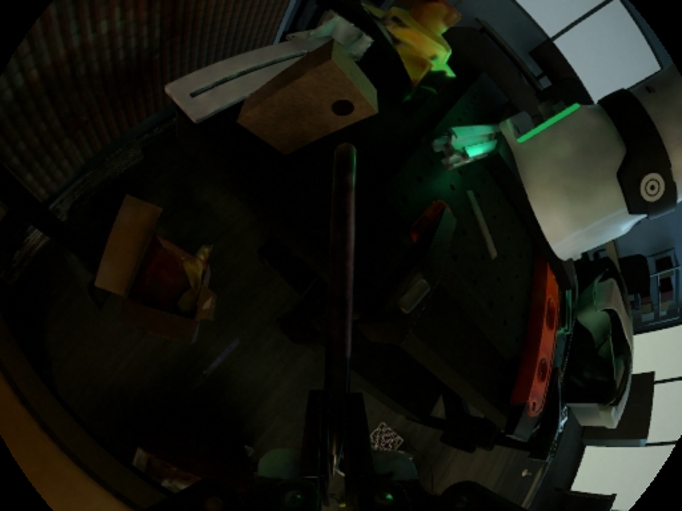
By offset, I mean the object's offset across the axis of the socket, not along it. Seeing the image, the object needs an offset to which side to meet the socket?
The left
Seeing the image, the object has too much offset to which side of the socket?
The right
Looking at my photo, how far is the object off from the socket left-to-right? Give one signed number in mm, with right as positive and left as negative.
+2.3 mm
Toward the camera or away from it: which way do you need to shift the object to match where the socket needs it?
Toward
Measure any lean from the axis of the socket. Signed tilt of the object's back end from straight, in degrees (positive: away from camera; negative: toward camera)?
+6°
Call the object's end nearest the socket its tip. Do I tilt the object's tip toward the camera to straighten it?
No.
